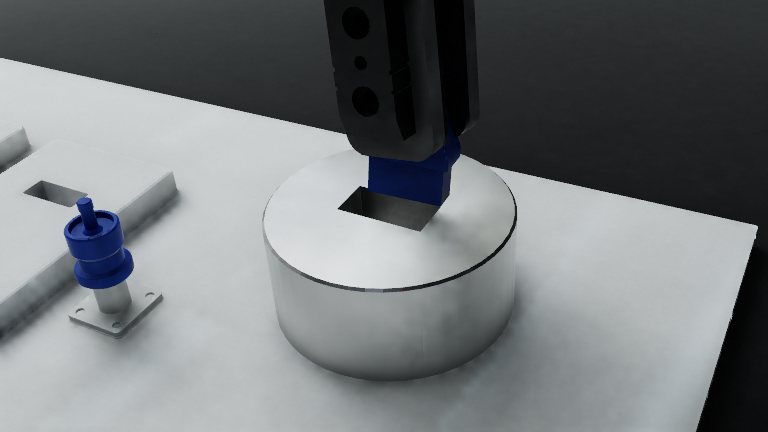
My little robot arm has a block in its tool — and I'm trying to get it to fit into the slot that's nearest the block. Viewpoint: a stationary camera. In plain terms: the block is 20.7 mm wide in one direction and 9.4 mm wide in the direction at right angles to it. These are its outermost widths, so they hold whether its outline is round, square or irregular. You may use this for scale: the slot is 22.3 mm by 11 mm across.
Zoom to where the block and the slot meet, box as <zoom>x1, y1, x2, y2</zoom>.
<zoom>280, 80, 550, 350</zoom>
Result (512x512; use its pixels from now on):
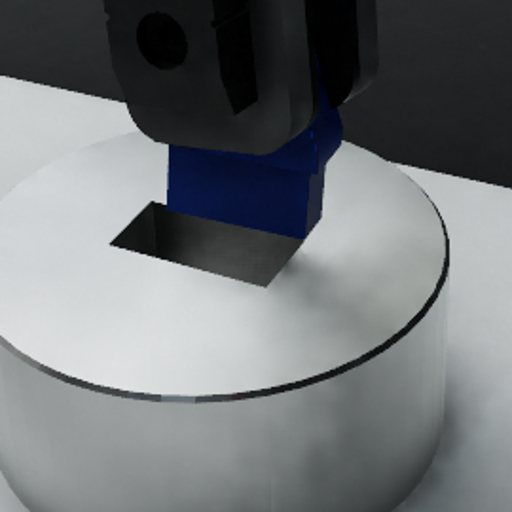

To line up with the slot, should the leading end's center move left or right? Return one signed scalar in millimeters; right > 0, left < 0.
-4.9

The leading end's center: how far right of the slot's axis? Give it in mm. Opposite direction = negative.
4.9

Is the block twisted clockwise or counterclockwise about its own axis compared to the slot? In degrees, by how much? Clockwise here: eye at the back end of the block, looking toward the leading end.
6.8° counterclockwise

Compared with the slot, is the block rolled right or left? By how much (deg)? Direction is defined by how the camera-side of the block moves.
6.8° right

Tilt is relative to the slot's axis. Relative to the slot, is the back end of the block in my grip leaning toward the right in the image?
Yes

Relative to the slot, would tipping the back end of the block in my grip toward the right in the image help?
No

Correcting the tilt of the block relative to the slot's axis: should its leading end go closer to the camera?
No

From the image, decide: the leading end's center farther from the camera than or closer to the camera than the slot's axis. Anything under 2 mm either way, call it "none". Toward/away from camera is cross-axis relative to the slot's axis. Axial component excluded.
none

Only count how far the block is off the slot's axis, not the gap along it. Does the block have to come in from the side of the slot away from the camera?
No

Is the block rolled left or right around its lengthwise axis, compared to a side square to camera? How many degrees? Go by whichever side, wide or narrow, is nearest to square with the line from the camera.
19.1° left
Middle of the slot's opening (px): [206, 242]
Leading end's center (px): [243, 213]
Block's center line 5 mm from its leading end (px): [245, 177]
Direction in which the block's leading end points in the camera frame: [-0.04, 0.87, 0.48]
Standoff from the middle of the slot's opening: 4.9 mm
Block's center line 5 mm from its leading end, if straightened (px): [242, 179]
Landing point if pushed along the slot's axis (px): [245, 246]
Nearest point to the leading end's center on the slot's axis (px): [204, 210]
